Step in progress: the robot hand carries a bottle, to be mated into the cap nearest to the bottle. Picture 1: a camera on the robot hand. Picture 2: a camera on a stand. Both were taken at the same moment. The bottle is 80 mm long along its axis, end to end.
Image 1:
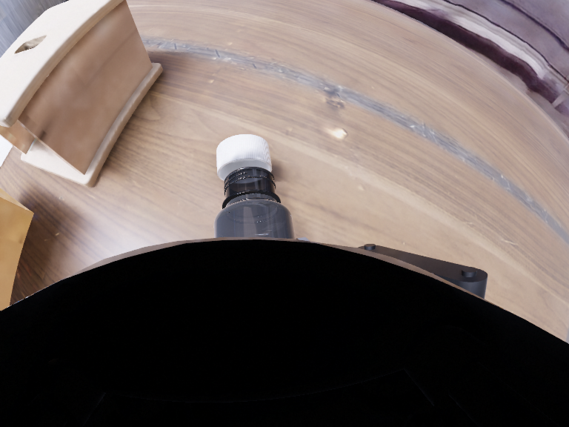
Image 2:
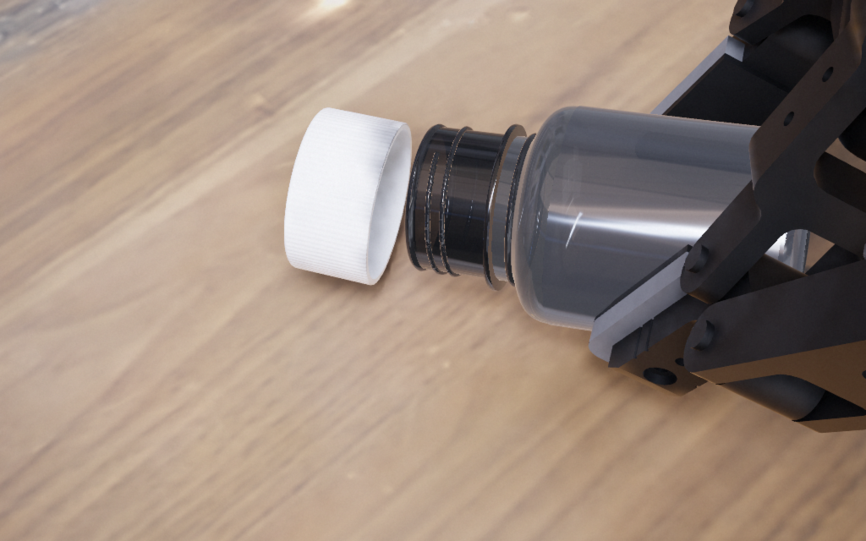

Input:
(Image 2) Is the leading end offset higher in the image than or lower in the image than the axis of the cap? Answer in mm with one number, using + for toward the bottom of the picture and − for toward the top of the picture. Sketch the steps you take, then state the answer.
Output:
Leading end at [426, 197], cap at [389, 204]
Gap along the axis ≈ 7.8 mm
Pushed straight in, it lands at [392, 190]
Its miss has a component of 14.6 px toward the top of the picture
Scale that way ≈ 4.52 px/mm
Offset = 14.6 / 4.52 = 3.2 mm
Final answer: -3.2

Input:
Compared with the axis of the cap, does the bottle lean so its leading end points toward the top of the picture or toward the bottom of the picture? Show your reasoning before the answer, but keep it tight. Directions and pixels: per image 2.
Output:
Leading end at [426, 197]
50 mm back along its center line: [654, 227]
If it were straight, that would be at [652, 244]
The difference has a component of 17.5 px toward the top of the picture
At about 4.74 px/mm, that's 17.5 / 4.74 = 3.7 mm
Its tail end leans asin(3.7 / 50) = 4° that way, so its leading end points toward the bottom of the picture
Final answer: Down

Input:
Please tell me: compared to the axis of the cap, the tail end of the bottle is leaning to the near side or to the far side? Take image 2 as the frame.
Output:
Near side

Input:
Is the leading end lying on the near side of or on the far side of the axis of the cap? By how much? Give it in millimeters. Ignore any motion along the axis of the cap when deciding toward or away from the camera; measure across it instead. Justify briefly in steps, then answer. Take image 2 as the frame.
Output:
Image 2: leading end at [426, 197], cap at [389, 204]
Image 1: leading end at [249, 180], cap at [244, 172]
Let g be the gap along the axis, d the offset away from image 2's camera, and s the offset downward in image 2
s ≈ -3.2 mm
In image 2 it looks 7.6 mm out along the axis: 0.98 g + 0.19 d = 7.6
In image 1 it looks 2.4 mm across the axis (right is positive): 0.61 d - 0.79 s = 2.4
Solving: g = 7.8 mm, d = -0.2 mm
Final answer: Near side, 0.2 mm
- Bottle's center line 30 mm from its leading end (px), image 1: [253, 223]
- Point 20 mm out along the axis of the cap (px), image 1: [247, 200]
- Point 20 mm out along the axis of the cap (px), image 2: [477, 223]
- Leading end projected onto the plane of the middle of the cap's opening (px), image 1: [248, 170]

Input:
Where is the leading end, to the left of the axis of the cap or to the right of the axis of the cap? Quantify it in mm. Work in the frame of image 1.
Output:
Right, 2.4 mm
